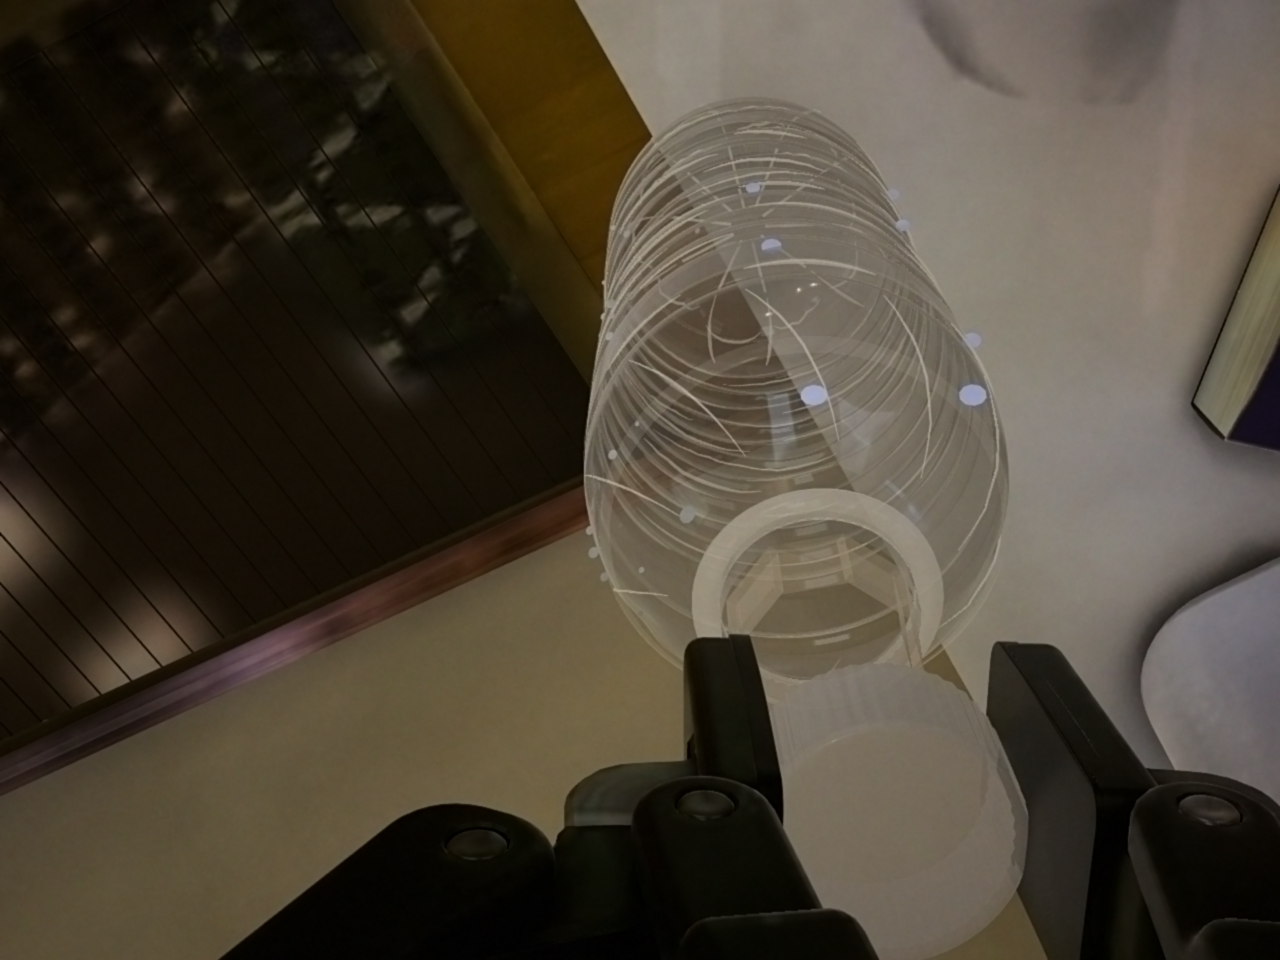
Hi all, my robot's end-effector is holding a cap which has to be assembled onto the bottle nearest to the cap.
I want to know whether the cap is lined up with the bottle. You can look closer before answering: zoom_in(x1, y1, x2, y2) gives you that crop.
zoom_in(610, 440, 1130, 960)
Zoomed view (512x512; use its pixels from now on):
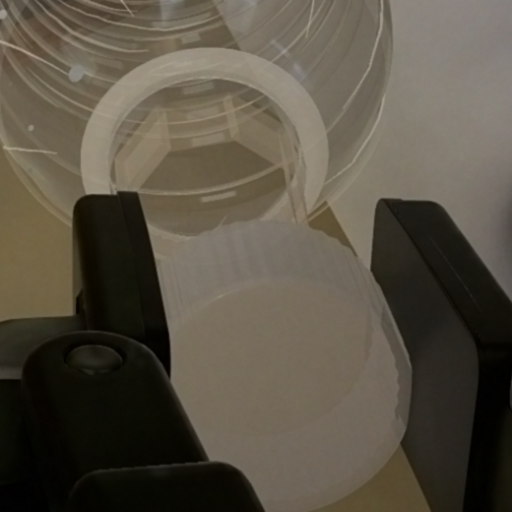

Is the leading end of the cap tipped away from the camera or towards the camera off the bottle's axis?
Away

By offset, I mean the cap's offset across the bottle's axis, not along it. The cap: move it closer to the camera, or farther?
Closer

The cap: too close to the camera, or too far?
Too far

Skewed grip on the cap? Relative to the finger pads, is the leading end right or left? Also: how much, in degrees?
0.6° right

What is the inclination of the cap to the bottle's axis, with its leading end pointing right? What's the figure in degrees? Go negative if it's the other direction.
-2.3

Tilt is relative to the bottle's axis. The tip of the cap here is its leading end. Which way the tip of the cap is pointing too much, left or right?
It points too much to the left.

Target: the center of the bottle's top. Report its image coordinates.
(213, 214)

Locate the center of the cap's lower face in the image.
(257, 337)

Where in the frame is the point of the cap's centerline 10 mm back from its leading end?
(271, 385)

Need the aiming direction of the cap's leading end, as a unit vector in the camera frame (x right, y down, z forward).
[0.00, -0.31, 0.95]

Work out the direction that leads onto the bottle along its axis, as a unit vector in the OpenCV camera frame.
[0.01, -0.43, 0.90]

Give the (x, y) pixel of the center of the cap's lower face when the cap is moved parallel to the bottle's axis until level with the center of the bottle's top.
(238, 242)

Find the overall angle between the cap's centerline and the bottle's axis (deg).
7.6
